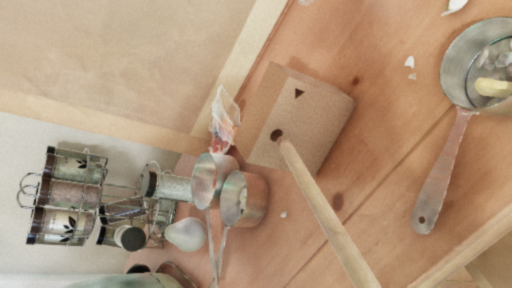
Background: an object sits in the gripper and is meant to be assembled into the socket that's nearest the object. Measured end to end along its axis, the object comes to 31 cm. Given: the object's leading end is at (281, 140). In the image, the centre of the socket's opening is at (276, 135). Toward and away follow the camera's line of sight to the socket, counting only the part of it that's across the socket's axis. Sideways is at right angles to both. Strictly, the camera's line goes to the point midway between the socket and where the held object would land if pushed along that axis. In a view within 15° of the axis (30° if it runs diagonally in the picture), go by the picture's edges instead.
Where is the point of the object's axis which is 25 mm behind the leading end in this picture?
(289, 153)
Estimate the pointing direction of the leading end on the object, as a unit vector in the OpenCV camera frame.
[-0.19, -0.45, 0.87]
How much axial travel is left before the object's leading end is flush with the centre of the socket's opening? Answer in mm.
19.7 mm
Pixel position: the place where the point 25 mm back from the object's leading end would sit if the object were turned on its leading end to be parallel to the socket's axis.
(293, 154)
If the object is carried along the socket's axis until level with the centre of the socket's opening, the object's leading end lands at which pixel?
(273, 130)
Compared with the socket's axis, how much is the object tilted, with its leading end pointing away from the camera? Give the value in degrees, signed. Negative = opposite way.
9
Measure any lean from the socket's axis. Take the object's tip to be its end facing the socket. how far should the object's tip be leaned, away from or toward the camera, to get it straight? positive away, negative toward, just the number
-9°
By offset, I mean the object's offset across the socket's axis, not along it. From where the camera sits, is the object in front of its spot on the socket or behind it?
in front
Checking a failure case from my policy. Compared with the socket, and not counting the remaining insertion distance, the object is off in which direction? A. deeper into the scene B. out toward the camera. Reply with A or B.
B
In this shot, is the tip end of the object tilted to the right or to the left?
It's tilted to the right.
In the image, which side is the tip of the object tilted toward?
Right
